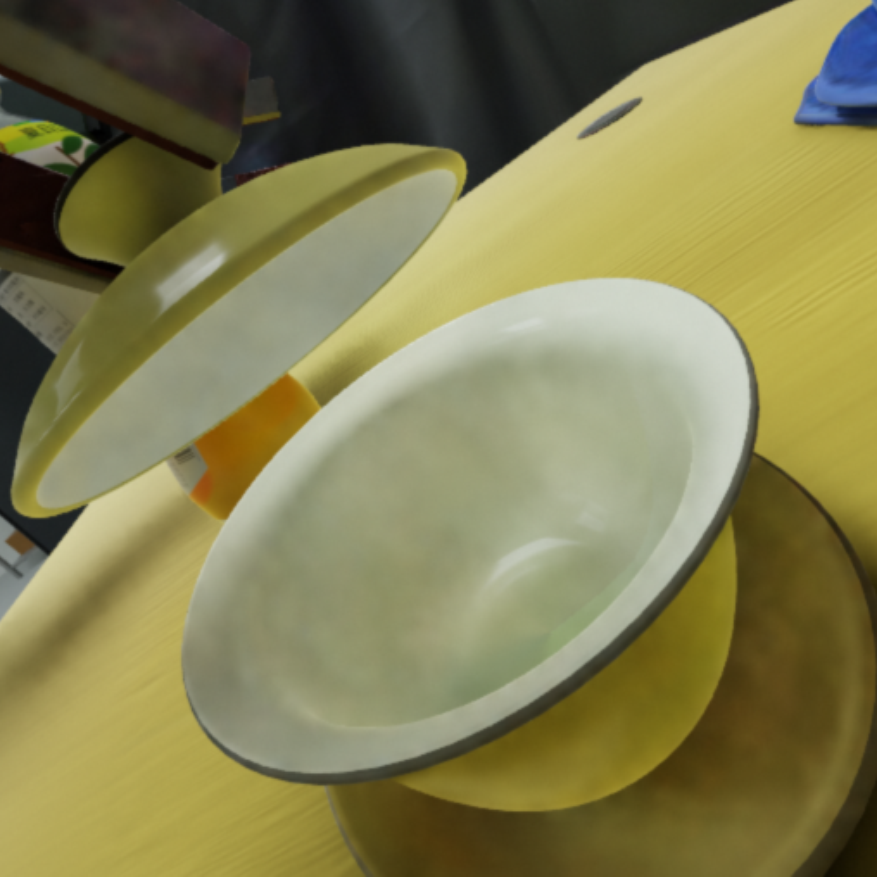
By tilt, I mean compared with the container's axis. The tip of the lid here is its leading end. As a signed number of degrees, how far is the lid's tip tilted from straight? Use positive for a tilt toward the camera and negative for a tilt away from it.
+19°
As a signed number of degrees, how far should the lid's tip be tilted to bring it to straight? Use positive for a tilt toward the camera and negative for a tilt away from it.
-19°
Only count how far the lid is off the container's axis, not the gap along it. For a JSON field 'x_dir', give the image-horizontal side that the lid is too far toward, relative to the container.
left
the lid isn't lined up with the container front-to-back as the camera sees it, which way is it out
back, away from the camera
